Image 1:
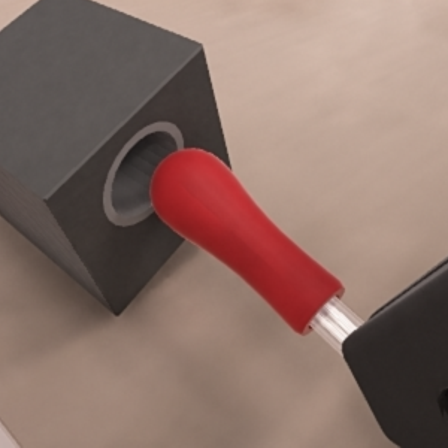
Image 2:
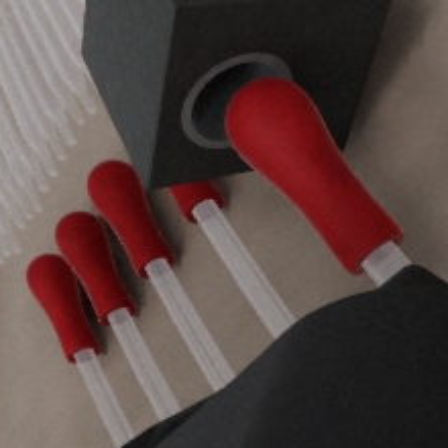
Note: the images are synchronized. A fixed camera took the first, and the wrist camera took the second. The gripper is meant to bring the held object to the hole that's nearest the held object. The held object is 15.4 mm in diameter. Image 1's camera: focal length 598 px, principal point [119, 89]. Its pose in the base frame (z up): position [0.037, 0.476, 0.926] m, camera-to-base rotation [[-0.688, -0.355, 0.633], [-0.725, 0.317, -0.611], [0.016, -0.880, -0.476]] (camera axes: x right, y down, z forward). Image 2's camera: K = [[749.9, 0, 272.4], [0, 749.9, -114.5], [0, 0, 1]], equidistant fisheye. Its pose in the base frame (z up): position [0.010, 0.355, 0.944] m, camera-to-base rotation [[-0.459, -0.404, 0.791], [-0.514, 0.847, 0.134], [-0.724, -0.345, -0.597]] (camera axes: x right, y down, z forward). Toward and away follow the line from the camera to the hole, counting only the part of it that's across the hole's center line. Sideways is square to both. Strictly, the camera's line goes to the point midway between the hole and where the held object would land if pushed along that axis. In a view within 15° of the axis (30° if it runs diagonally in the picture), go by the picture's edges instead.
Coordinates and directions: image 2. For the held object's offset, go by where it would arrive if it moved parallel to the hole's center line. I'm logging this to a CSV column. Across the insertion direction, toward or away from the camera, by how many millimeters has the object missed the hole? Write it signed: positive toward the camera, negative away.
2.9

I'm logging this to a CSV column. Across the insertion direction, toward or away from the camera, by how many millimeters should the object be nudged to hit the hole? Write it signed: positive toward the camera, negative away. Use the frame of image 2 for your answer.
-2.9

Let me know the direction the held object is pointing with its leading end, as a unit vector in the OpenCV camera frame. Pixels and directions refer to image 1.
[-0.61, -0.53, 0.58]

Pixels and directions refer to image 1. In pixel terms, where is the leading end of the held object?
[164, 165]

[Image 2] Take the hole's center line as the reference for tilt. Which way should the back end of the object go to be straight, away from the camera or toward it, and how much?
Toward the camera, 11 degrees.

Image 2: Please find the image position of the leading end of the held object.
[247, 90]

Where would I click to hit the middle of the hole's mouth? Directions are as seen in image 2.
[238, 102]

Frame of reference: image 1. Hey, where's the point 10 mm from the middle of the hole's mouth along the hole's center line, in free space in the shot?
[185, 199]

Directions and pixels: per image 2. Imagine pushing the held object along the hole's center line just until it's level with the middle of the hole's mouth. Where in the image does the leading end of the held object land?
[243, 86]

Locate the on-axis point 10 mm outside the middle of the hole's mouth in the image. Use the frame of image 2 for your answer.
[263, 138]

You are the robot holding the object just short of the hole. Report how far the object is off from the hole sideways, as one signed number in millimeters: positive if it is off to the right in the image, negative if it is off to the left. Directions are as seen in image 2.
+2.5 mm

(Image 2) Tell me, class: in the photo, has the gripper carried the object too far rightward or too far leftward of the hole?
It has carried it too far rightward.

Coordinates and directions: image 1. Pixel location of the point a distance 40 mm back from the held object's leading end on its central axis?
[336, 323]

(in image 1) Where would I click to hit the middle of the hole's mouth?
[145, 174]

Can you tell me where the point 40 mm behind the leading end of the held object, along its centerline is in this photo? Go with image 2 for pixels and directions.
[388, 266]

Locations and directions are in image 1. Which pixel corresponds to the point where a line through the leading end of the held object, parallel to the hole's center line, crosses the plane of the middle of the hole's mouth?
[159, 162]
